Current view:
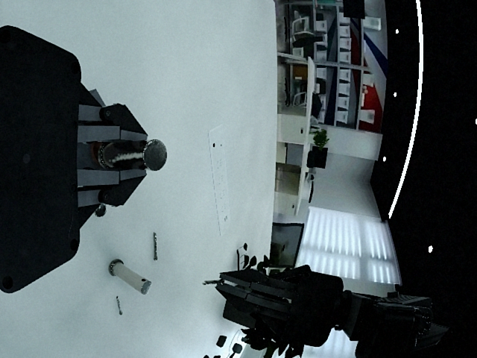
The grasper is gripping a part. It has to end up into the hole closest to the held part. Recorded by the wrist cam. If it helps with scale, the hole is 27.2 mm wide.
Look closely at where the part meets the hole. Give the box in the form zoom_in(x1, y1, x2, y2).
zoom_in(50, 90, 180, 220)
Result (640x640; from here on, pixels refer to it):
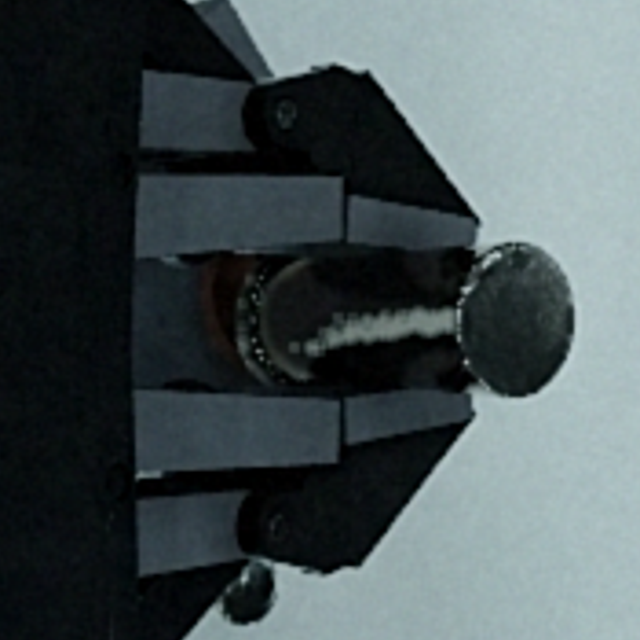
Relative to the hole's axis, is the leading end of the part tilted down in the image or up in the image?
down
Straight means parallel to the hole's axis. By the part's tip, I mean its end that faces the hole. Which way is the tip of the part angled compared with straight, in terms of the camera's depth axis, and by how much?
Away from the camera, 7°
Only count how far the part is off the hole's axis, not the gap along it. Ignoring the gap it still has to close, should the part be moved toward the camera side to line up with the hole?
No
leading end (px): (297, 318)
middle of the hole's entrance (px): (275, 287)
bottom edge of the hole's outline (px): (264, 362)
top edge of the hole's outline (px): (288, 213)
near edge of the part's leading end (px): (232, 310)
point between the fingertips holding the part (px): (400, 318)
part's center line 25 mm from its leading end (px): (365, 318)
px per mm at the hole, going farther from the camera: 4.4
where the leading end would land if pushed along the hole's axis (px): (260, 312)
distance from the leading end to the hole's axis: 5.3 mm
